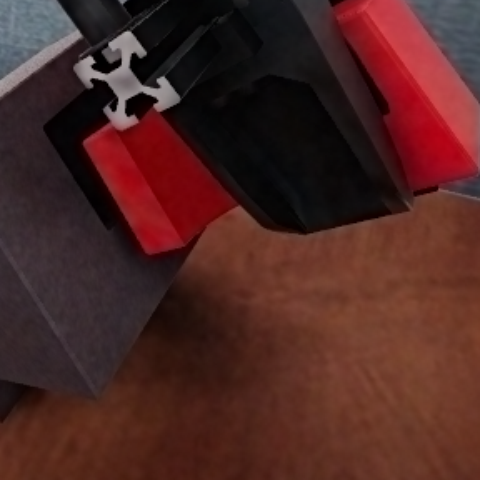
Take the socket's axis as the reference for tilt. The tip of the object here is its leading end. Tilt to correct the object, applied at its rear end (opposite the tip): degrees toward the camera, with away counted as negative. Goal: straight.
5°
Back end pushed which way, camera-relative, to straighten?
Toward the camera.
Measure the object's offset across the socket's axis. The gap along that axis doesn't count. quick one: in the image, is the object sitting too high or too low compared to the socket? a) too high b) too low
b
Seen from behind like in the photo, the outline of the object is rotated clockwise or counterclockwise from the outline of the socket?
clockwise
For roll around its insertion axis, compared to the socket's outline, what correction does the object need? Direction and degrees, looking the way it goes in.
Counterclockwise 8°
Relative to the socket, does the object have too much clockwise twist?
Yes.
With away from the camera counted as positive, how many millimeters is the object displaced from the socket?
2.4 mm
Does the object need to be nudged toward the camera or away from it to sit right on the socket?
Toward it
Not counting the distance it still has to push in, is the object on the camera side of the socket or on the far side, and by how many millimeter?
On the far side, 2.4 mm.
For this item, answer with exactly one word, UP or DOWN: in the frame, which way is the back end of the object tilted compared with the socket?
UP
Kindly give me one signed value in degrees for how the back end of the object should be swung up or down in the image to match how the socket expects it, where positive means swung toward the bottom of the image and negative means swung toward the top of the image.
+6°
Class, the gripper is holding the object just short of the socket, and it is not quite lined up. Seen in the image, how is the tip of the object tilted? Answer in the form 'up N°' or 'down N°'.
down 6°
